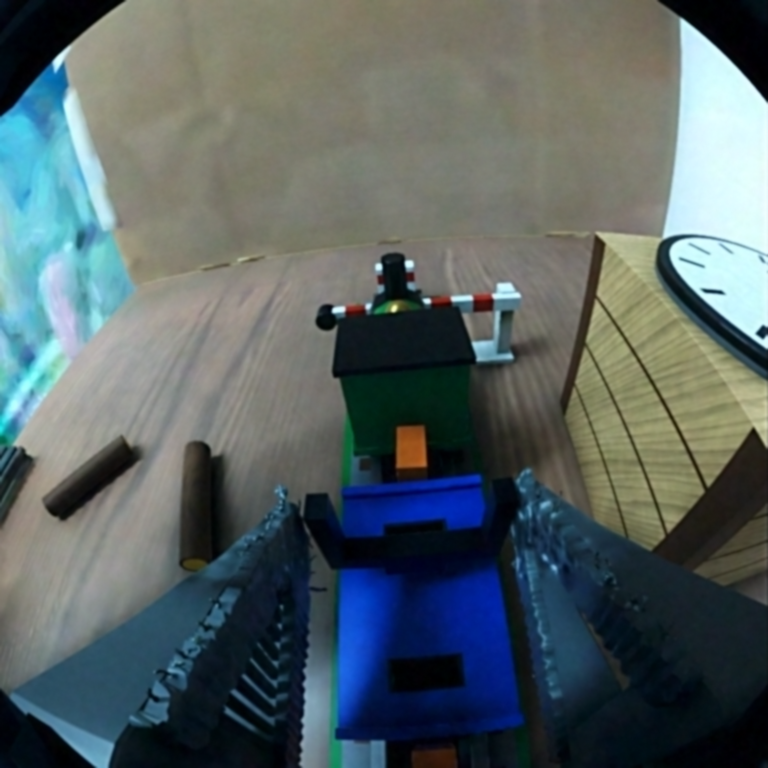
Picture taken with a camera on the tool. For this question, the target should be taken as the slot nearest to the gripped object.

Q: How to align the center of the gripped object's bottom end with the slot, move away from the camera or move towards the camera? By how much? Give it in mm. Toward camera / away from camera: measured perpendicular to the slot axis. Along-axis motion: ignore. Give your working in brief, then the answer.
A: Bottom at x=415, y=564, slot at x=415, y=535
Gap along the axis ≈ 6.8 mm
Pushed straight in, it lands at x=416, y=571
Its miss has a component of 36.4 px towards the camera
Scale that way ≈ 2.46 px/mm
Offset = 36.4 / 2.46 = 14.8 mm
=> Away, 14.8 mm
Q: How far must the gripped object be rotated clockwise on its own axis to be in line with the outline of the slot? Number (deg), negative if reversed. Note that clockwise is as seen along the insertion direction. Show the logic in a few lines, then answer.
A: Across its bottom, its midline runs from x=387, y=566 to x=444, y=562
Matched to the slot, that would run from x=387, y=566 to x=444, y=562
So it's rolled about 0°
=> 0
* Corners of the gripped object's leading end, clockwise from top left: x=386, y=557, x=443, y=552, x=445, y=572, x=387, y=576
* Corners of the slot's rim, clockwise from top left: x=386, y=526, x=443, y=521, x=446, y=543, x=386, y=549
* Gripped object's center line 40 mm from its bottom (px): x=410, y=506
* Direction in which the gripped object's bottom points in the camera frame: [0.10, 0.75, 0.65]
